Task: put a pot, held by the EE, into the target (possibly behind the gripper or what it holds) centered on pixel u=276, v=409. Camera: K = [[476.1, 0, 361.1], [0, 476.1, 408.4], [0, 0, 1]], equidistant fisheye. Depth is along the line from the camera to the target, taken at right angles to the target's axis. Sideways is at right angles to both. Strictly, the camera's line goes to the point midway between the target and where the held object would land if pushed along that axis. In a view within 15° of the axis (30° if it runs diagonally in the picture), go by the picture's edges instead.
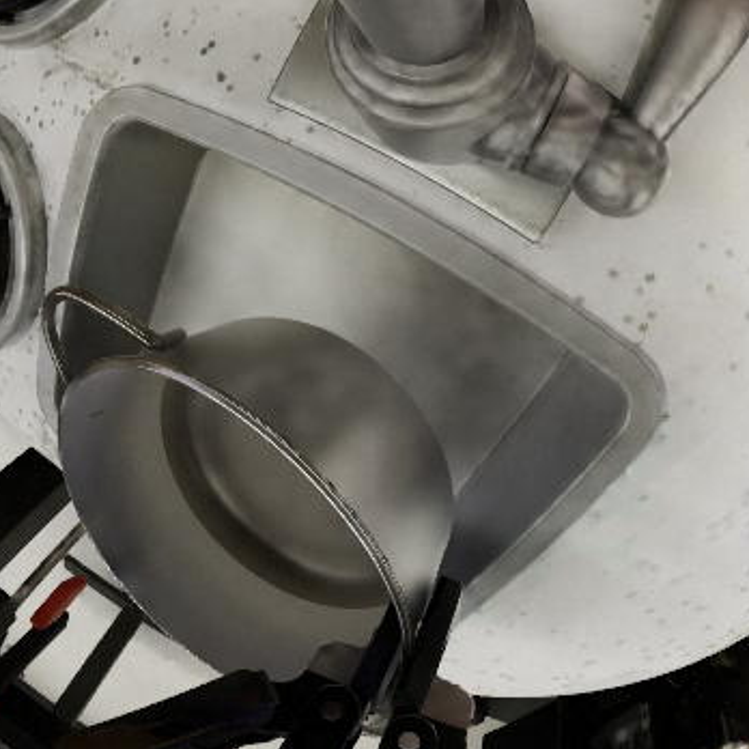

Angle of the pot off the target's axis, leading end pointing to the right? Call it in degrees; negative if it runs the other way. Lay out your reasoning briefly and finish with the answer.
Leading end at [304, 465]
50 mm back along its center line: [221, 548]
If it were straight, that would be at [251, 558]
The difference has a component of 29.6 px to the left
At about 3.37 px/mm, that's 29.6 / 3.37 = 8.8 mm
Its tail end leans asin(8.8 / 50) = 10° that way, so its leading end points to the right
Final answer: 10
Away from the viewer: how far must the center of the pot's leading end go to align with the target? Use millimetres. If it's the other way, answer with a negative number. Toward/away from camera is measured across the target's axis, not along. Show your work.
Leading end at [304, 465], target at [276, 409]
Gap along the axis ≈ 14.2 mm
Pushed straight in, it lands at [316, 445]
Its miss has a component of 6.2 px away from the viewer
Scale that way ≈ 2.05 px/mm
Offset = 6.2 / 2.05 = 3.0 mm
Final answer: -3.0
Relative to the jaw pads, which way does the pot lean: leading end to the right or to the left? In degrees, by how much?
right, 2 degrees
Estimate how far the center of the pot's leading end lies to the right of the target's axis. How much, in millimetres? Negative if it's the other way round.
20.9
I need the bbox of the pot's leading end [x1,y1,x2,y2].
[198, 330, 440, 570]
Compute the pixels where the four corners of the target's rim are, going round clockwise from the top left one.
[112, 107], [645, 402], [416, 630], [52, 414]
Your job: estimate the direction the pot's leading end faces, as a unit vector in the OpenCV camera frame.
[0.42, -0.42, 0.80]
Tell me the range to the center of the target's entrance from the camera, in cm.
18.7 cm
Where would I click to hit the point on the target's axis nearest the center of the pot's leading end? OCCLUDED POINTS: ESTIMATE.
[261, 427]
